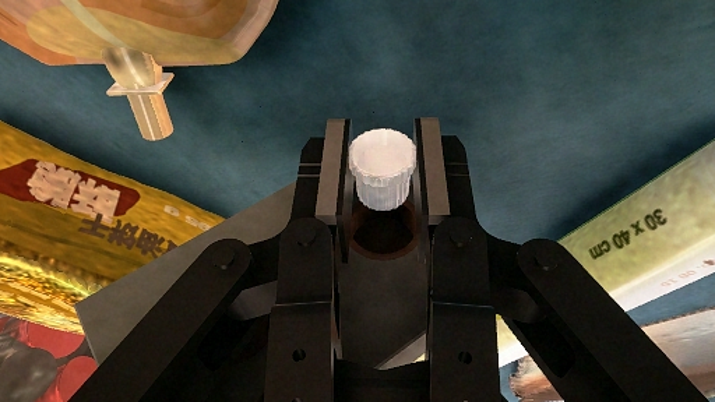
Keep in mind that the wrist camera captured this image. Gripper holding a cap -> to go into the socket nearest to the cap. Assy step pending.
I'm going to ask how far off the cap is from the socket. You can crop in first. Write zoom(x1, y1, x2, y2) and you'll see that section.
zoom(300, 110, 450, 260)
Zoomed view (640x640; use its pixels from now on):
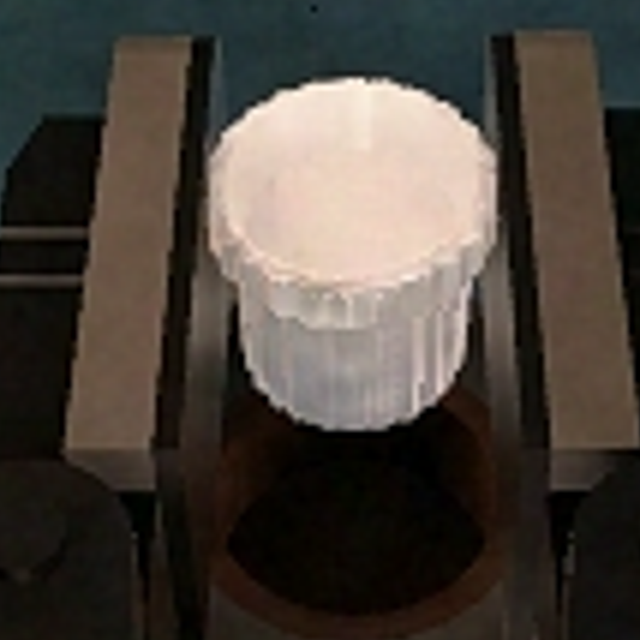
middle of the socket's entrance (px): [354, 493]
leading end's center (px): [353, 347]
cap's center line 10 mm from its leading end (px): [352, 255]
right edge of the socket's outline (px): [497, 491]
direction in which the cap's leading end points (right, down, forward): [0.05, 0.61, 0.79]
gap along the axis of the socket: 11.3 mm
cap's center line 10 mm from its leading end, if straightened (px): [352, 255]
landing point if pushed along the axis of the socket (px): [355, 440]

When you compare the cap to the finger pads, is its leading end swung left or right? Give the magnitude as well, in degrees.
0 degrees

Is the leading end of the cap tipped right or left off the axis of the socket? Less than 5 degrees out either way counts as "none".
none

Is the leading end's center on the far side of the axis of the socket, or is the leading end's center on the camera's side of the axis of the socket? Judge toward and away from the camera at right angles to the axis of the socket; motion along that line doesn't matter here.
far side

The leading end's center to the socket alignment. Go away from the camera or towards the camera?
towards
